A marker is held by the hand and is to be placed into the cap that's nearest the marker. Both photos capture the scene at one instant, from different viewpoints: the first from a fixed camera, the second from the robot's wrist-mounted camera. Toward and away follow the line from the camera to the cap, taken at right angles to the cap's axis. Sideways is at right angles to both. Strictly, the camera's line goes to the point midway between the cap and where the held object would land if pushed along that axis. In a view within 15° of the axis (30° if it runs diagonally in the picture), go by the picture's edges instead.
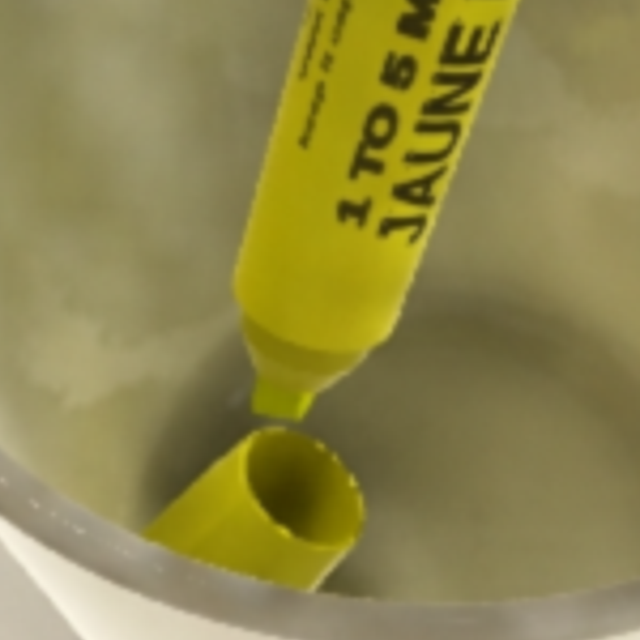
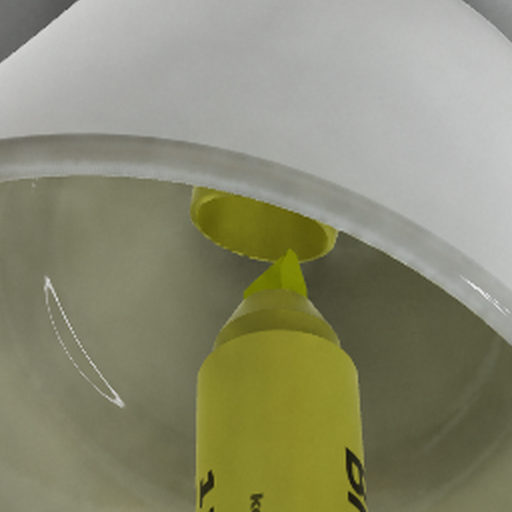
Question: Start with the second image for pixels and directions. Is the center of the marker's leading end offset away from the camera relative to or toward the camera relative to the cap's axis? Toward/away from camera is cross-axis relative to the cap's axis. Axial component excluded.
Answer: toward
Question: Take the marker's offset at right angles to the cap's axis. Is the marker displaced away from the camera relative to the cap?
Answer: No
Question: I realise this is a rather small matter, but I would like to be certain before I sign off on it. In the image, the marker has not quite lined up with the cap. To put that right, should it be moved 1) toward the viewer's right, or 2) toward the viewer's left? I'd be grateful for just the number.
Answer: 2
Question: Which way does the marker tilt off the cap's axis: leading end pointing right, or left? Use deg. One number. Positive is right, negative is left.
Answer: -10
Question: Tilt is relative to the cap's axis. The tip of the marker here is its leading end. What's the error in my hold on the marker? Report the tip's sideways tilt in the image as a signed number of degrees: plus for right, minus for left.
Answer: -10°
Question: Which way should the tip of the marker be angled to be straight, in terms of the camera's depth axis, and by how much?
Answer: Toward the camera, 18°
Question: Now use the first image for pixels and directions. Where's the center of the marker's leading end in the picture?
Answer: [270, 419]
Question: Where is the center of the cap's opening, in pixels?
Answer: [303, 487]
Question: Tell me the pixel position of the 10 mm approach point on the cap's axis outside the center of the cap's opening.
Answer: [358, 433]
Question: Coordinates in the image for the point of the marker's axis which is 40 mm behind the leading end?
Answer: [379, 81]
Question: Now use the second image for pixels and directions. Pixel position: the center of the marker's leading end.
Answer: [278, 258]
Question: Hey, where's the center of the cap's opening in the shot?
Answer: [261, 229]
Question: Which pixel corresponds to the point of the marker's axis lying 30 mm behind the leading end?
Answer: [285, 495]
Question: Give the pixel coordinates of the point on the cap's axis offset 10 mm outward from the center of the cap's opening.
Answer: [243, 312]
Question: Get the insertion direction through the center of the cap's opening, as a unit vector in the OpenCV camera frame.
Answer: [0.18, -0.93, 0.33]
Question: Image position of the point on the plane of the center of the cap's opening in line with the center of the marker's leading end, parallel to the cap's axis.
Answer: [291, 200]
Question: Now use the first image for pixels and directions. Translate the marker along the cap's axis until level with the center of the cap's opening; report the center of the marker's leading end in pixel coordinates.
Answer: [233, 457]
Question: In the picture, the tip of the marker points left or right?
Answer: right
